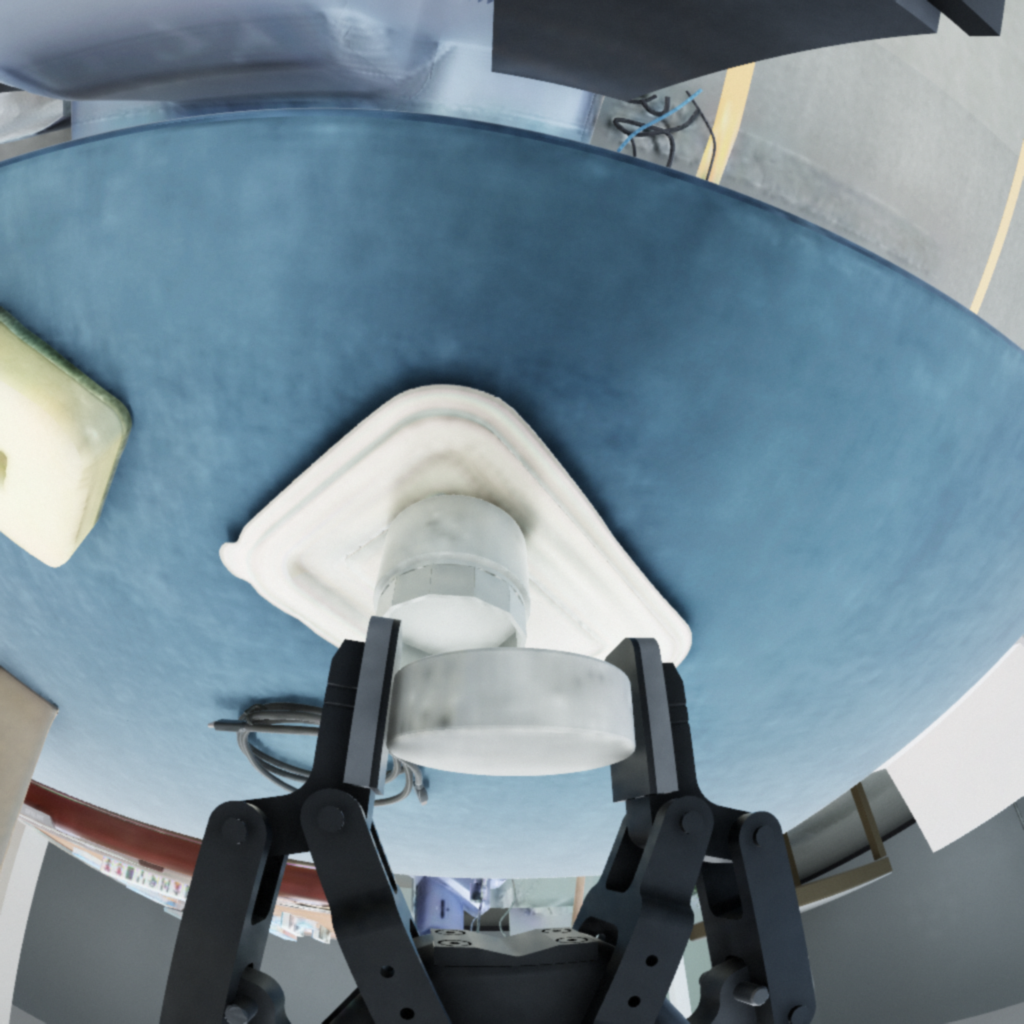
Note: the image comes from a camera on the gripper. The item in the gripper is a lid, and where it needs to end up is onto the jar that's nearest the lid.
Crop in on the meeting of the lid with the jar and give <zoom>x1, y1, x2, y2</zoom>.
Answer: <zoom>320, 360, 790, 830</zoom>
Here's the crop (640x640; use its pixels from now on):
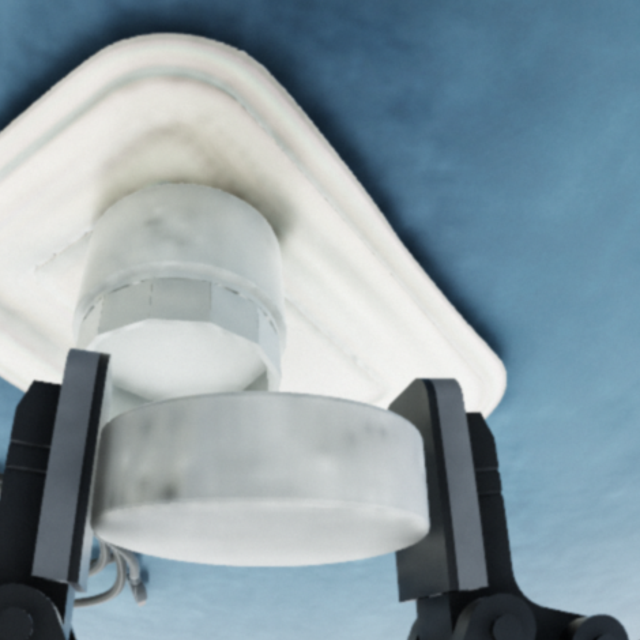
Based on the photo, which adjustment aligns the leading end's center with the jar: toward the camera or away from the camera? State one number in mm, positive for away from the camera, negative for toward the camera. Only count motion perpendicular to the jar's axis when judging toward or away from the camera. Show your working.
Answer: Leading end at [260, 450], jar at [176, 389]
Gap along the axis ≈ 33.0 mm
Pushed straight on, it lands at [254, 308]
Its miss has a component of 81.5 px toward the camera
Scale that way ≈ 3.02 px/mm
Offset = 81.5 / 3.02 = 27.0 mm
So: 27.0
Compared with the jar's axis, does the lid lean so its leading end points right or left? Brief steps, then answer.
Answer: Leading end at [260, 450]
10 mm back along its center line: [260, 507]
If it were straight, that would be at [263, 502]
The difference has a component of 2.3 px left
At about 6.22 px/mm, that's 2.3 / 6.22 = 0.4 mm
Its tail end leans asin(0.4 / 10) = 2° that way, so its leading end points right
So: right
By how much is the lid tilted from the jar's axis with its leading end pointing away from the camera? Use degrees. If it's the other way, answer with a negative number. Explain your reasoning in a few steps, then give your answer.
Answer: Leading end at [260, 450]
10 mm back along its center line: [260, 507]
If it were straight, that would be at [263, 502]
The difference has a component of 6.9 px away from the camera
At about 2.84 px/mm, that's 6.9 / 2.84 = 2.4 mm
Its tail end leans asin(2.4 / 10) = 14° that way, so its leading end points toward the camera
So: -14
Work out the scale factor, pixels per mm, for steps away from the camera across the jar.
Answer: 2.6
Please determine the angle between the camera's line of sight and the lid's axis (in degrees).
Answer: 72°
